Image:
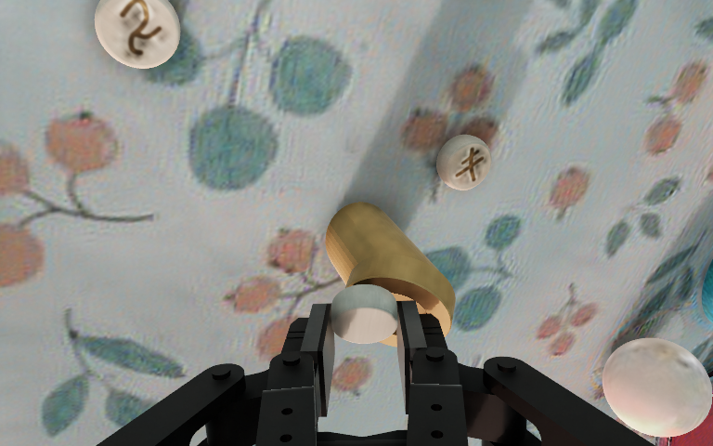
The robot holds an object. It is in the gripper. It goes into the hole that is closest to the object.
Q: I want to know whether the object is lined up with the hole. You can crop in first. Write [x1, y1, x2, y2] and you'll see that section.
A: [250, 180, 490, 420]
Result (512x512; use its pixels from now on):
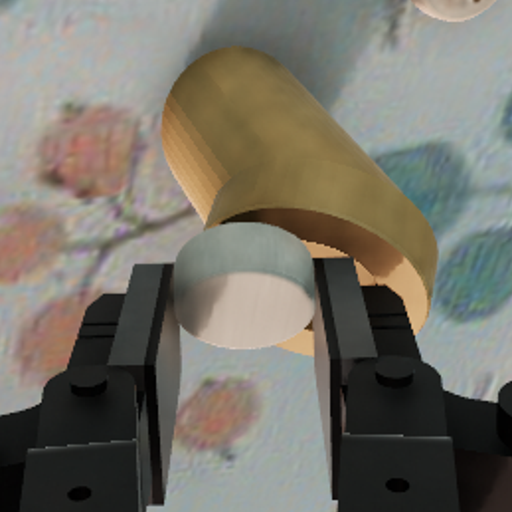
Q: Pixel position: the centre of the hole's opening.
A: (309, 288)
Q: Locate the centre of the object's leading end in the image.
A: (243, 262)
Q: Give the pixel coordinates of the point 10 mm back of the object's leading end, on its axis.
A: (245, 312)
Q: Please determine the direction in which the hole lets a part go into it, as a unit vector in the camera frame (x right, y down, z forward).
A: [0.26, -0.66, 0.70]
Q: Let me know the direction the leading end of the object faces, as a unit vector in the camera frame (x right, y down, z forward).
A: [-0.02, -0.71, 0.71]
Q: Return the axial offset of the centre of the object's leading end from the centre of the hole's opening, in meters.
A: 0.0056 m
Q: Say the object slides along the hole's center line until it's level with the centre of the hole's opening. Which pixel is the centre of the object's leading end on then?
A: (251, 236)
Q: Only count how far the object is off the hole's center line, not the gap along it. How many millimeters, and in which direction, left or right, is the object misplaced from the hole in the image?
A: 12.2 mm, left
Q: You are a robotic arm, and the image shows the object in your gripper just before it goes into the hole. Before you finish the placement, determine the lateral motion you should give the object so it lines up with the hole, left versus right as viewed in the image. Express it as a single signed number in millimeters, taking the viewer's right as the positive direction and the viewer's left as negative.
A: +12.2 mm
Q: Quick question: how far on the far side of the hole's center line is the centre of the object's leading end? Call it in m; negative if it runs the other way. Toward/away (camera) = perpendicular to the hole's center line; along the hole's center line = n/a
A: -0.0091
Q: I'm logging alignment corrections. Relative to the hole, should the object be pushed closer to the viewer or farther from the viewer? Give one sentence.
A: It should be pushed farther from the viewer.
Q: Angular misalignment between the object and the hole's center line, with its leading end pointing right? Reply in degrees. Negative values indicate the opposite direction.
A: -16
